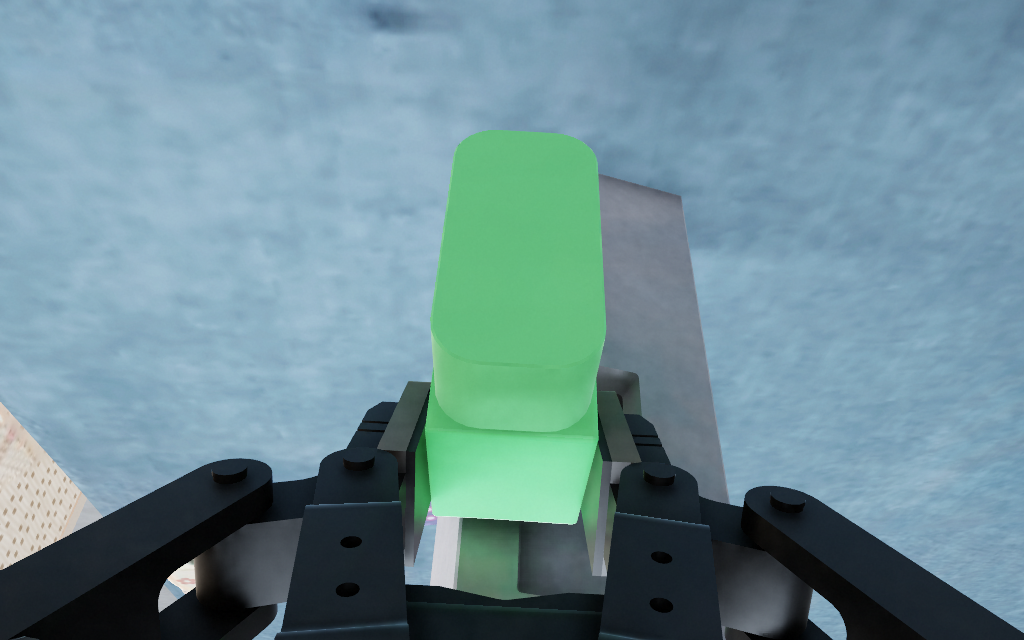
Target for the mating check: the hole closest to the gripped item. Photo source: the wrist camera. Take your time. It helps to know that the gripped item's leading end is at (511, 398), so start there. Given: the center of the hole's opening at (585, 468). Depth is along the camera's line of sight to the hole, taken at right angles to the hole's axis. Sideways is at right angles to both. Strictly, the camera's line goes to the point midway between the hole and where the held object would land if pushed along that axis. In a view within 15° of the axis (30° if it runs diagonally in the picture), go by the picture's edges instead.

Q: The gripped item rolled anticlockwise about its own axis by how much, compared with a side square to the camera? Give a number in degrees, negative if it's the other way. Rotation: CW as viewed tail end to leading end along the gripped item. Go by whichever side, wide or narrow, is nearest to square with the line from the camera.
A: 2
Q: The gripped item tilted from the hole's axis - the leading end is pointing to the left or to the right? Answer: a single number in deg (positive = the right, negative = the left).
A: 12
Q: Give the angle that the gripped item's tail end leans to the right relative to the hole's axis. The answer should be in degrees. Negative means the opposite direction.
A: -12
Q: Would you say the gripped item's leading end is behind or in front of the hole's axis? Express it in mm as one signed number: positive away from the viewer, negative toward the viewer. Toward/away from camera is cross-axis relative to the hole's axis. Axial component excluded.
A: 0.8
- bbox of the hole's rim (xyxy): [516, 349, 658, 613]
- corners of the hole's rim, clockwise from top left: (525, 349), (638, 373), (658, 613), (516, 592)
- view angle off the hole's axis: 35°
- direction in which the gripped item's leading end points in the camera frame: [-0.05, 0.63, 0.77]
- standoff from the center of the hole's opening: 4.9 mm
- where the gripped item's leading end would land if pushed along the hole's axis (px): (505, 408)
